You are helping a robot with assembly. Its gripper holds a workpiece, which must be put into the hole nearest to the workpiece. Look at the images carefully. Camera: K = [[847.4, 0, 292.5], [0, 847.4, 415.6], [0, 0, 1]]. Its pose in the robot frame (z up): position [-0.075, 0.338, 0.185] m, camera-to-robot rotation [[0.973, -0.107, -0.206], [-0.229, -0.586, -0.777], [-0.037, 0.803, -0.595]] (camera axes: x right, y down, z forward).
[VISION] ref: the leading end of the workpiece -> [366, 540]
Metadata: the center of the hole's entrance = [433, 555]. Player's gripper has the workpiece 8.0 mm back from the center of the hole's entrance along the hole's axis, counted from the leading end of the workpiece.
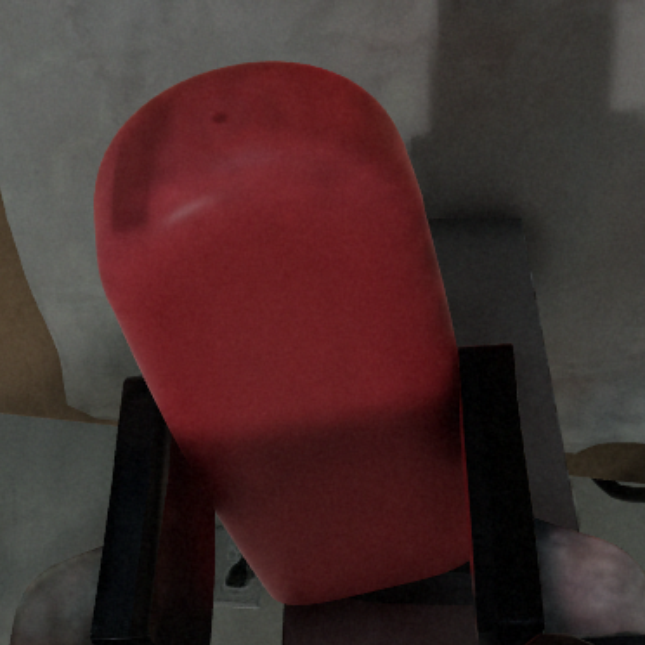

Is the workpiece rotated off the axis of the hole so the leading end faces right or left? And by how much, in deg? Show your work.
Leading end at [366, 540]
50 mm back along its center line: [322, 416]
If it were straight, that would be at [374, 379]
The difference has a component of 45.5 px left
At about 6.82 px/mm, that's 45.5 / 6.82 = 6.7 mm
Its back end leans asin(6.7 / 50) = 8° that way, so its leading end points right
Answer: right, 8°
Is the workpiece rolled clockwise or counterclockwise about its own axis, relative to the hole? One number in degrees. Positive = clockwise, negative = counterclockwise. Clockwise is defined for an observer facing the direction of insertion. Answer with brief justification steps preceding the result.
Across its leading end, its midline runs from [262, 565] to [472, 514]
Matched to the hole, that would run from [261, 546] to [476, 534]
So it's rolled about 11° counterclockwise
Answer: -11
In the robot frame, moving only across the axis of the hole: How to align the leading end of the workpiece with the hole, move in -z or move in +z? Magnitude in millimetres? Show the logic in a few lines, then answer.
Move right ≈ 13.6 mm, along [0.97, -0.18, 0.15]
Move away from the camera ≈ 3.2 mm, along [0.14, -0.03, -0.99]
z: 13.6 × 0.15 + 3.2 × -0.99 = -1.1 mm
Answer: -z, 1.1 mm
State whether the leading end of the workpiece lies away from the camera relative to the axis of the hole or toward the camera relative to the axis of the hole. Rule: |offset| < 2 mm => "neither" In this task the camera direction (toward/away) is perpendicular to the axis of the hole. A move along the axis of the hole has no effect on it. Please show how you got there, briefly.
Leading end at [366, 540], hole at [433, 555]
Gap along the axis ≈ 8.0 mm
Pushed straight in, it lands at [365, 559]
Its miss has a component of 14.0 px toward the camera
Scale that way ≈ 4.43 px/mm
Offset = 14.0 / 4.43 = 3.2 mm
Answer: toward
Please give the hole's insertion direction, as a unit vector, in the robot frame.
[-0.19, -0.98, 0.00]
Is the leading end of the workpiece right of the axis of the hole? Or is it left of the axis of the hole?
left
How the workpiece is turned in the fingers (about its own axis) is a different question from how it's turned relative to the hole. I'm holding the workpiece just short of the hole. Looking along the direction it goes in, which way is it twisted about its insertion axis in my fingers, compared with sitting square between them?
Counterclockwise
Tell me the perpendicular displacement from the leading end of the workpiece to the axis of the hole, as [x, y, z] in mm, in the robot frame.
[13.6, -2.6, -1.2]
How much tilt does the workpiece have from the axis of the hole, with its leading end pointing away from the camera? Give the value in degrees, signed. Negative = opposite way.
8
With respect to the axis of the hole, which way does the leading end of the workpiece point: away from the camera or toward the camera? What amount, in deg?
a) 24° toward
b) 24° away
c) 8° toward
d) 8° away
d
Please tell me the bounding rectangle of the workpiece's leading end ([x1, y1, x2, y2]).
[259, 478, 477, 604]
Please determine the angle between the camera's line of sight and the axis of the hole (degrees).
28°
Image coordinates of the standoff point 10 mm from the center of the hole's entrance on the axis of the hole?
[438, 531]
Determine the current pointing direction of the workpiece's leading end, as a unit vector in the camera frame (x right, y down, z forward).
[0.20, 0.49, 0.85]
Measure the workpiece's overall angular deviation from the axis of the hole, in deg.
11°
